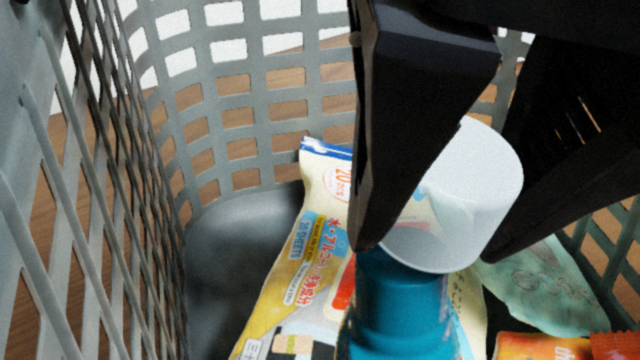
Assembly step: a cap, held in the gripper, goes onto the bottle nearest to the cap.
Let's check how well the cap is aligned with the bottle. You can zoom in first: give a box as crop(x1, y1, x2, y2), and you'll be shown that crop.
crop(310, 140, 530, 360)
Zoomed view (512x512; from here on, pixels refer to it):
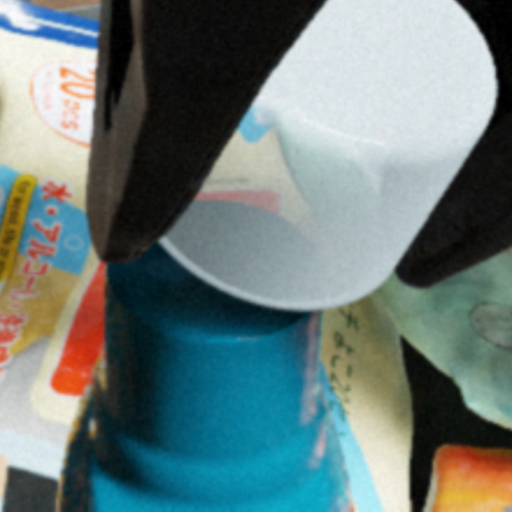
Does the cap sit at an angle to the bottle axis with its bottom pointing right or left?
left
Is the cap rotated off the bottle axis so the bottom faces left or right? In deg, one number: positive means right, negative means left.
-16.1
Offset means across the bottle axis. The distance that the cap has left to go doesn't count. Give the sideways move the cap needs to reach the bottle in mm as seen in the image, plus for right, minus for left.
-5.1 mm
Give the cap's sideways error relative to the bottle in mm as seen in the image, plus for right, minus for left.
+5.1 mm
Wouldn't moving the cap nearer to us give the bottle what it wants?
Yes
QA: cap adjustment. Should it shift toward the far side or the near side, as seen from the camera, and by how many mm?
Near side, 1.0 mm
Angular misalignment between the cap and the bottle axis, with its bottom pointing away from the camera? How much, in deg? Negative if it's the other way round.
+8.6
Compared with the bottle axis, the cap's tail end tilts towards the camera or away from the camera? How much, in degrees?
towards, 8.6°
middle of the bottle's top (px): (215, 260)
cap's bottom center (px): (264, 196)
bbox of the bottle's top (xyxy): [107, 193, 326, 334]
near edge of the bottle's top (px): (209, 335)
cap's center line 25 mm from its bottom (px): (343, 42)
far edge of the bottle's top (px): (221, 193)
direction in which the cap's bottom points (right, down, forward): [-0.23, 0.68, 0.69]
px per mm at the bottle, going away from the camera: 5.5
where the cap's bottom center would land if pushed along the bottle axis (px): (259, 258)
